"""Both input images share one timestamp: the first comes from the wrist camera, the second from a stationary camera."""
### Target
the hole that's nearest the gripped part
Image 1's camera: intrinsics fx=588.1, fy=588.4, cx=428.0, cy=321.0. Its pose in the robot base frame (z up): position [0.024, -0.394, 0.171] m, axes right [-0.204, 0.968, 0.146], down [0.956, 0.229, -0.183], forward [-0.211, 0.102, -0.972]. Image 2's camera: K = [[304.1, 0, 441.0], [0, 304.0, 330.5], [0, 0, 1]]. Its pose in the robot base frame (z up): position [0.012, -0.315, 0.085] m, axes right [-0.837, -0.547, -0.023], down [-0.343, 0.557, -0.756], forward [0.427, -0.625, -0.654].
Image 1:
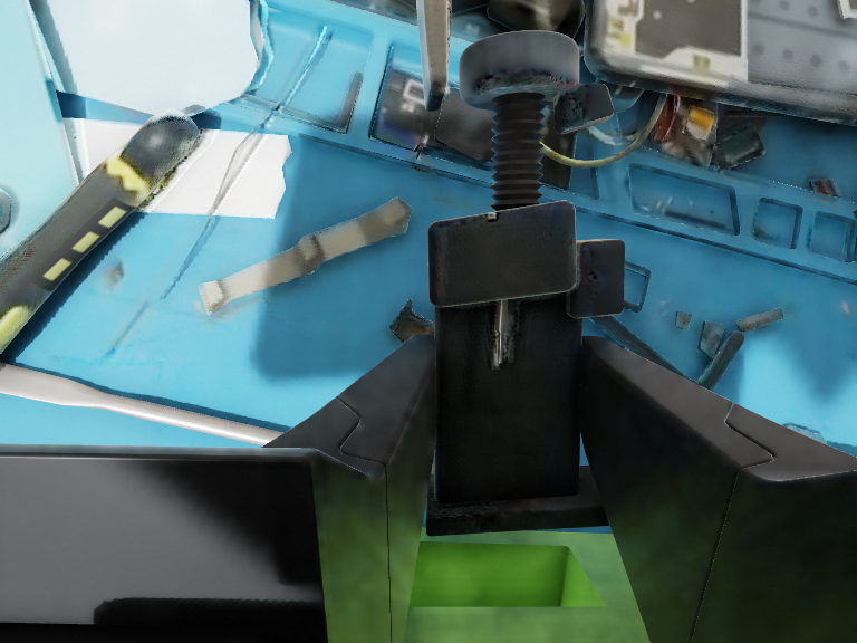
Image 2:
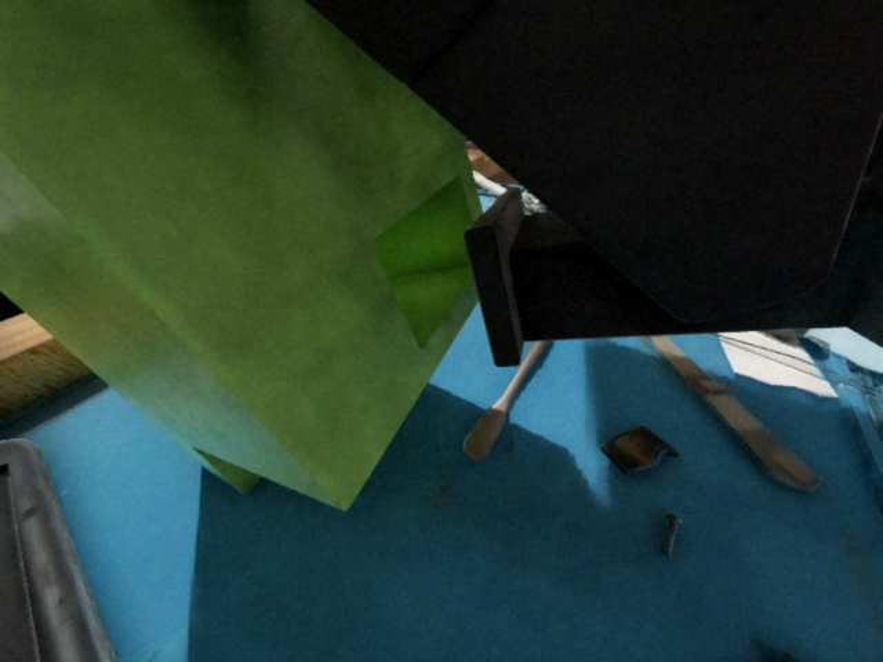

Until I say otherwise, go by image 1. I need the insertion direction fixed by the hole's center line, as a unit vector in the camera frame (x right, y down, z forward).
[-0.10, 0.98, 0.15]

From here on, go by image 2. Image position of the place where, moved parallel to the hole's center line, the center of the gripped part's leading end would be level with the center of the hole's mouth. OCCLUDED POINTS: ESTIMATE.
(441, 271)

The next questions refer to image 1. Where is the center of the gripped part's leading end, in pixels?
(516, 507)

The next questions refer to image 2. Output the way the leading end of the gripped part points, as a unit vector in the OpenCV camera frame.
[-0.91, 0.08, 0.41]

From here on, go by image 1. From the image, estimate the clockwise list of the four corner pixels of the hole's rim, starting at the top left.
(401, 540), (567, 545), (608, 610), (409, 606)

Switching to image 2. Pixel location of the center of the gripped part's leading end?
(499, 263)

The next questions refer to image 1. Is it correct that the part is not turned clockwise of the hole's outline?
No

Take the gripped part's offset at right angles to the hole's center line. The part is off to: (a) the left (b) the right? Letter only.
b

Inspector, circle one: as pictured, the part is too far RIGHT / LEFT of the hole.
Right

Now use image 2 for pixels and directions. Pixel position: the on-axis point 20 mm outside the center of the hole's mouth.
(550, 232)

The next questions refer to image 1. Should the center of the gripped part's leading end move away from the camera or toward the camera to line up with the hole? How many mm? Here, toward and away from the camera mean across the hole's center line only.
3.3 mm toward

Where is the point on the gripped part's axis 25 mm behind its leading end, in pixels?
(513, 377)

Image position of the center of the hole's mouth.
(497, 572)

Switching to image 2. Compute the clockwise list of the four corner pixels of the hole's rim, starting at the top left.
(366, 235), (460, 175), (484, 262), (421, 351)

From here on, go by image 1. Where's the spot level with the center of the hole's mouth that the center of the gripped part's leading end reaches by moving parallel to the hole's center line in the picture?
(509, 565)

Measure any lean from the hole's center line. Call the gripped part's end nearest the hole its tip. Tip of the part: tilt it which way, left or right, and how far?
8.1° to the left

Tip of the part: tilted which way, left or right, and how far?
8.1° to the right

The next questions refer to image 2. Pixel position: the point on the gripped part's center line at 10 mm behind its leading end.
(562, 252)

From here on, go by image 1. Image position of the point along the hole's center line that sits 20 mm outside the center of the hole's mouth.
(510, 470)

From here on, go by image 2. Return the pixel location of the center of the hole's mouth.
(442, 252)
